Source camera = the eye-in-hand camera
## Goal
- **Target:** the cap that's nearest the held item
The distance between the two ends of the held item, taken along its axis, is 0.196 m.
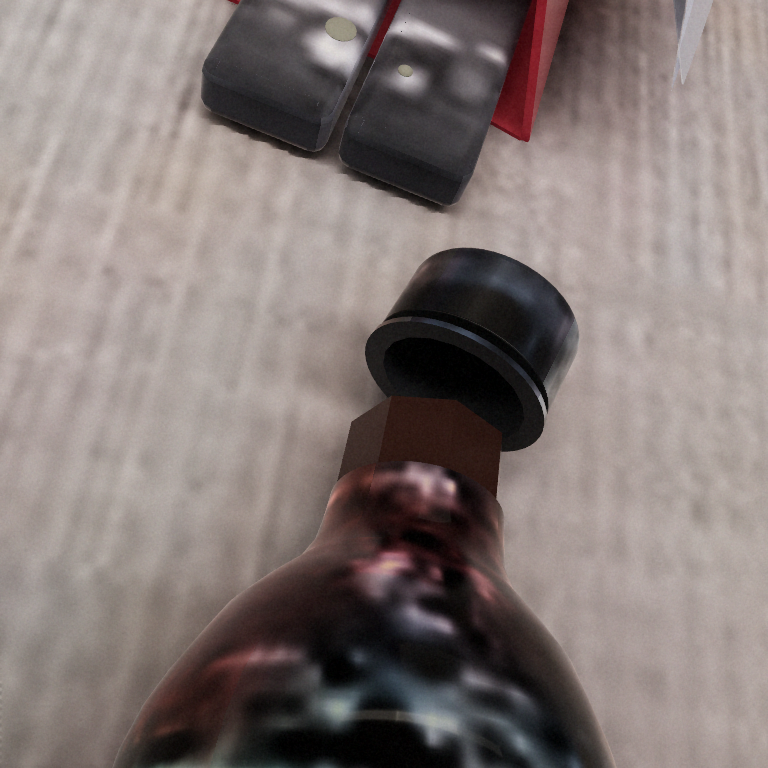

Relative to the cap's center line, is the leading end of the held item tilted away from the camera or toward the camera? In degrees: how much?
13° away

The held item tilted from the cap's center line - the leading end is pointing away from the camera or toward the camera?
Away

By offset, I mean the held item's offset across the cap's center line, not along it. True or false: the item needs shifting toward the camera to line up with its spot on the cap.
True

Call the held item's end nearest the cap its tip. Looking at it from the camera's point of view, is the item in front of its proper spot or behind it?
behind

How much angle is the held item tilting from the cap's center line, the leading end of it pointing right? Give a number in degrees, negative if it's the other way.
-16

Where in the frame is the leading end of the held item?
[427, 445]

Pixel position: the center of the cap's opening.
[451, 390]

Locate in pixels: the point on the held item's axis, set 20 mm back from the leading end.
[410, 555]

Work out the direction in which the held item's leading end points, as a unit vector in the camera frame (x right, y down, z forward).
[0.15, -0.74, 0.65]

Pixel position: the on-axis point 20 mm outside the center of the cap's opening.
[393, 492]

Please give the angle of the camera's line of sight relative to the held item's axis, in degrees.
53

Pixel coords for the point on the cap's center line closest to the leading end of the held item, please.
[429, 429]

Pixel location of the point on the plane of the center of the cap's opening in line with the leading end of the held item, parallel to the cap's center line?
[448, 408]

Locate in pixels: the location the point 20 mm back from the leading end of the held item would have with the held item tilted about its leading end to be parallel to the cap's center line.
[367, 551]
